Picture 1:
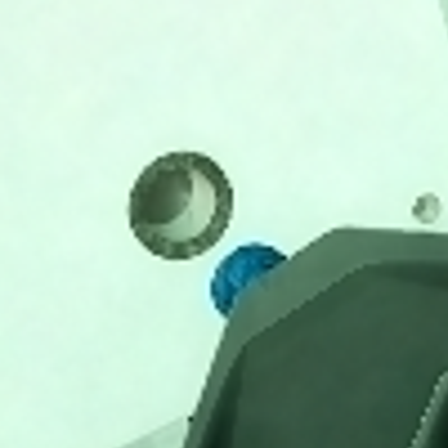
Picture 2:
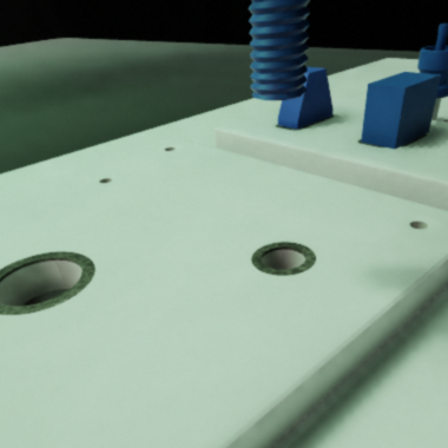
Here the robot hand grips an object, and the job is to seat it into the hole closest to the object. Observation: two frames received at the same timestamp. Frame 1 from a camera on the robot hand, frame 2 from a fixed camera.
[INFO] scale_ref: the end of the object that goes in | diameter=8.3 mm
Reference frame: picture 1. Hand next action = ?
Shift the object 1.9 mm right and 1.5 mm up in the image. Then push it straight in.
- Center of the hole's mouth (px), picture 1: [181, 205]
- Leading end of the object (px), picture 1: [249, 283]
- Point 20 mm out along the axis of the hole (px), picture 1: [237, 244]
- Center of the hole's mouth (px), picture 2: [283, 257]
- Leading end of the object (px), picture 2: [278, 93]
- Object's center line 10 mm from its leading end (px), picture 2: [278, 7]
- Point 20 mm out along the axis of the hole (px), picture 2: [284, 152]
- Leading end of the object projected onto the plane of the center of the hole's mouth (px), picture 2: [278, 263]
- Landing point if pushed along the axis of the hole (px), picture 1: [165, 220]
